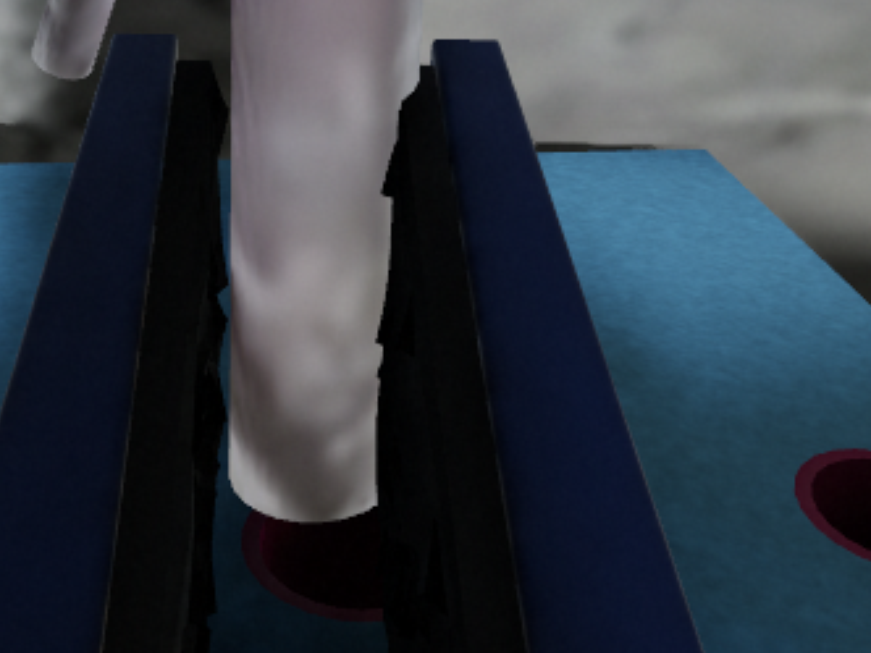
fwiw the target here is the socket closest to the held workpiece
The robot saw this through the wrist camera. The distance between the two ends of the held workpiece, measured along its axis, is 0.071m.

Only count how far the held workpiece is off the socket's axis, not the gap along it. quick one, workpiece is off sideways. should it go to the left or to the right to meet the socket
to the right
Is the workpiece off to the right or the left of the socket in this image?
The left
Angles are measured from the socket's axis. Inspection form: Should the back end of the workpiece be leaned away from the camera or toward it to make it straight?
The back end should be leaned 2° away from the camera.
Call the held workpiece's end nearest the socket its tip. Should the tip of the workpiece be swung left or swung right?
It should be swung left.
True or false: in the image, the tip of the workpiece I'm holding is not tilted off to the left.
True
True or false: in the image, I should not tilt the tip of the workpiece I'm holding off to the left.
False
